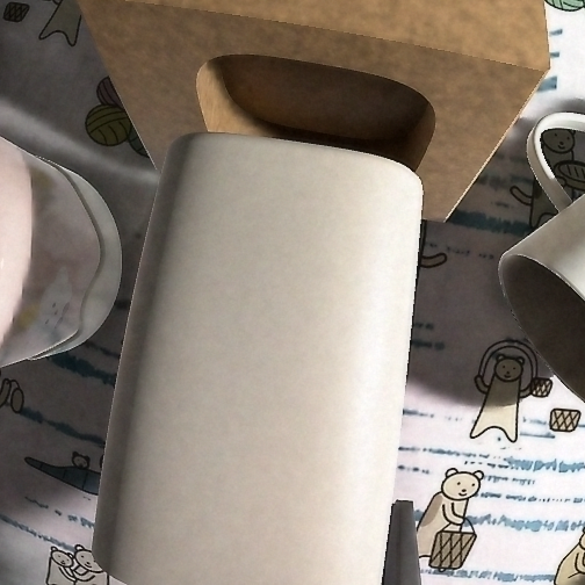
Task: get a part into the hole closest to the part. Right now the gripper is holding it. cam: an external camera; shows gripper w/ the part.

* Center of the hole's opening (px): (312, 132)
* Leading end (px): (296, 180)
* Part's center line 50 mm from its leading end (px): (267, 363)
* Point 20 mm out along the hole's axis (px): (299, 193)
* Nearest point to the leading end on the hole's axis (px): (300, 186)
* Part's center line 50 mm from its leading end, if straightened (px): (258, 361)
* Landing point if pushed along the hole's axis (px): (308, 125)
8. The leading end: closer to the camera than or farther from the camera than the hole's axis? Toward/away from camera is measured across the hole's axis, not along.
Closer
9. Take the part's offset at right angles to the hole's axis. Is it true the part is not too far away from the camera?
Yes
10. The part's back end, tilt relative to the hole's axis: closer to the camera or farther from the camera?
Farther
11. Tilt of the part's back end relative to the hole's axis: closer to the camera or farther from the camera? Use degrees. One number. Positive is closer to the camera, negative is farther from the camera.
-7.1
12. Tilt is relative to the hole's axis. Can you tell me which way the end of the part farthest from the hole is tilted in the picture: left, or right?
Right
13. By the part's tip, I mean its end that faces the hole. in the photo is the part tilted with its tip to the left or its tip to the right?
left
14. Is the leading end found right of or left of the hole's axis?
Left
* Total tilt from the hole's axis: 7.6°
